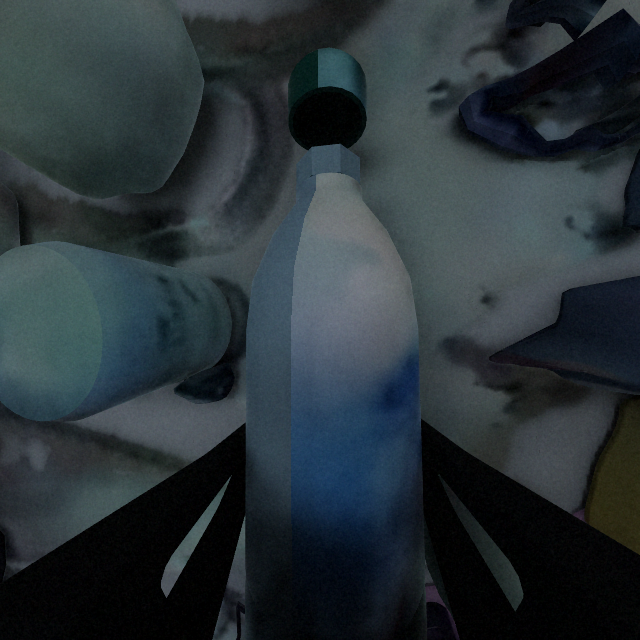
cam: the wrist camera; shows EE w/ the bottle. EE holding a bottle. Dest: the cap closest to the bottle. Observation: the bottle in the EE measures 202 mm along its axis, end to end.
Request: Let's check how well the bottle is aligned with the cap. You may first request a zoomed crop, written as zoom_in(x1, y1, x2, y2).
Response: zoom_in(170, 20, 530, 380)
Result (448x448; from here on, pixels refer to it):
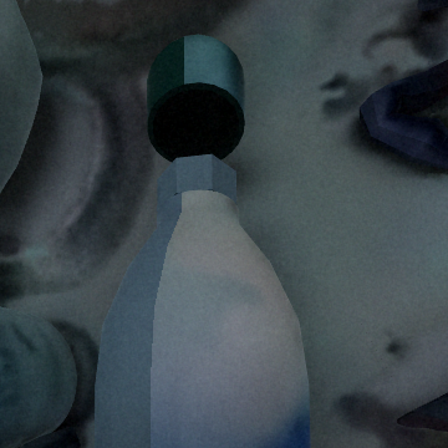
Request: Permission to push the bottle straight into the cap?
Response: No. Tilt the bottle's tail end 5° to the far side, pivoting on its leading end. Then slide it straight in.
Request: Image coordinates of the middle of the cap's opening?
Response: (195, 132)
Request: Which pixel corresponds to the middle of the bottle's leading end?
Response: (197, 187)
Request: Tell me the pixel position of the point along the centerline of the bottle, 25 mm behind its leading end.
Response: (198, 255)
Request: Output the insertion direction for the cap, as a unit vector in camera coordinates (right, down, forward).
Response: [-0.01, -1.00, -0.04]
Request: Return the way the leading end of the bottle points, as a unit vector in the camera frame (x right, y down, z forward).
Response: [-0.01, -1.00, 0.04]
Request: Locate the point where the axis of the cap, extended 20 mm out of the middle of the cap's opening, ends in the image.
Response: (196, 190)
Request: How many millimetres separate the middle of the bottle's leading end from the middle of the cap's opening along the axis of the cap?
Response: 18.7 mm
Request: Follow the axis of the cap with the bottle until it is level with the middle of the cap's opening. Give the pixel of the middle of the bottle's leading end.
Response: (196, 133)
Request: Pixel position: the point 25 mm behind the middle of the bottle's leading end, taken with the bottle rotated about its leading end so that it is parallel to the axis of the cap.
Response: (197, 258)
